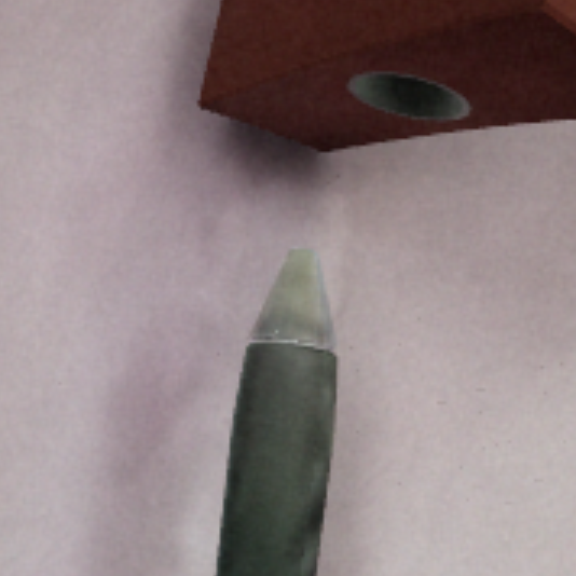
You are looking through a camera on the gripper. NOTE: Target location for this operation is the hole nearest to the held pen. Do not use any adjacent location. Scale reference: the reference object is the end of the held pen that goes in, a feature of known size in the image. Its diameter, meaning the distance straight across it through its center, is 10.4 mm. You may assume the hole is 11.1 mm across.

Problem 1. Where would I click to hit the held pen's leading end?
x=303, y=249
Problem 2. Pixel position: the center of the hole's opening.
x=409, y=97
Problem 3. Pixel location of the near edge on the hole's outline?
x=415, y=78
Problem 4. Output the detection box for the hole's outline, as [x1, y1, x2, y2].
[355, 75, 462, 118]
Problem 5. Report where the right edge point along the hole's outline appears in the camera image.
x=462, y=110
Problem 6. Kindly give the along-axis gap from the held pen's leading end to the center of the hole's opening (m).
0.019
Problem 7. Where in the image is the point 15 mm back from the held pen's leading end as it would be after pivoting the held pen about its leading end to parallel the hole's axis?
x=274, y=391
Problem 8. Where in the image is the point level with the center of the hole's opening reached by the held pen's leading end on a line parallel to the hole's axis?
x=338, y=81
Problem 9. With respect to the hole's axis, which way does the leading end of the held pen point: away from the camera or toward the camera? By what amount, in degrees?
1° away
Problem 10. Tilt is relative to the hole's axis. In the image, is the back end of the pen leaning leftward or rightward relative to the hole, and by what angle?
Rightward, 5°
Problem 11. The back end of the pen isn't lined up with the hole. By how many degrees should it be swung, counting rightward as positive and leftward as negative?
-5°
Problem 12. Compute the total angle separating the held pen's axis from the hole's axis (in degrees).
5
